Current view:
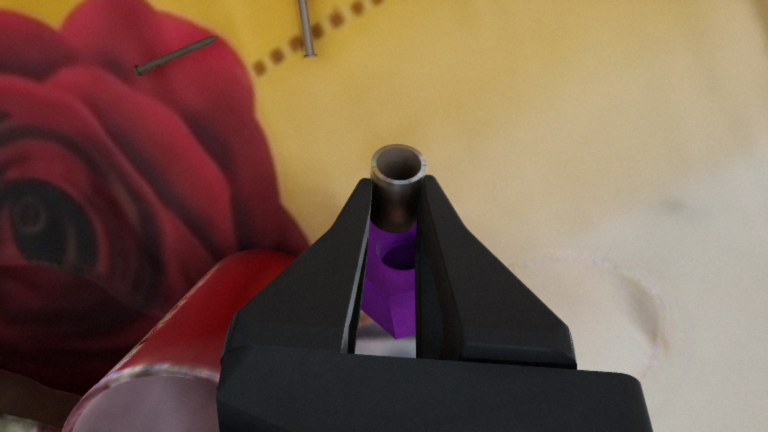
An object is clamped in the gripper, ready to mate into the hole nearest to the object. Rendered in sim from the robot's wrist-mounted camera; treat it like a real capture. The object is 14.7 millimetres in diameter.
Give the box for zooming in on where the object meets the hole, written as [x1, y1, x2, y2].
[300, 110, 490, 300]
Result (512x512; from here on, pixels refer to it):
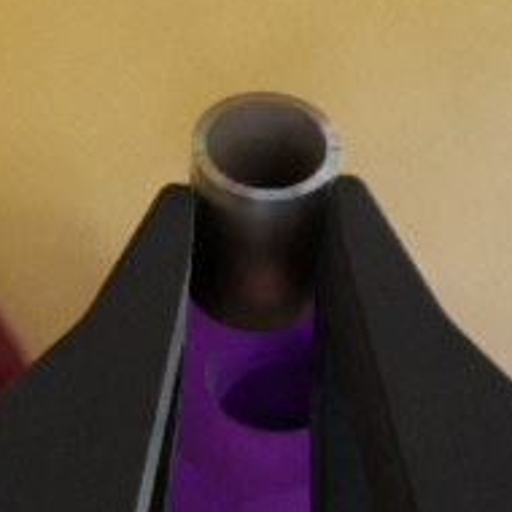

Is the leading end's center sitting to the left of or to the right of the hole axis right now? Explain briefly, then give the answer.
Leading end at [254, 276], hole at [283, 366]
Gap along the axis ≈ 16.5 mm
Pushed straight in, it lands at [267, 369]
Its miss has a component of 16.1 px to the left
Scale that way ≈ 8.91 px/mm
Offset = 16.1 / 8.91 = 1.8 mm
=> Left

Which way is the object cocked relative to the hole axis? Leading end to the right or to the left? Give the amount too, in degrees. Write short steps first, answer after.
Leading end at [254, 276]
10 mm back along its center line: [260, 213]
If it were straight, that would be at [245, 215]
The difference has a component of 14.9 px to the right
At about 9.87 px/mm, that's 14.9 / 9.87 = 1.5 mm
Its back end leans asin(1.5 / 10) = 9° that way, so its leading end points to the left
=> Left, 9°

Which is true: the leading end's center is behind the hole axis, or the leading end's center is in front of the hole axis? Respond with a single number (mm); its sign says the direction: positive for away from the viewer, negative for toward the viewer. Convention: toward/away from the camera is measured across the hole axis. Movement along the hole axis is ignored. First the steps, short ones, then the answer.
Leading end at [254, 276], hole at [283, 366]
Gap along the axis ≈ 16.5 mm
Pushed straight in, it lands at [267, 369]
Its miss has a component of 0.1 px toward the viewer
Scale that way ≈ 7.17 px/mm
Offset = 0.1 / 7.17 = 0.0 mm
=> 0.0
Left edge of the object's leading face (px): [184, 279]
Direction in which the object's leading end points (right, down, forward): [-0.05, 0.64, 0.77]
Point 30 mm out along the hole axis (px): [259, 189]
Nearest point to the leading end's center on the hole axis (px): [271, 274]
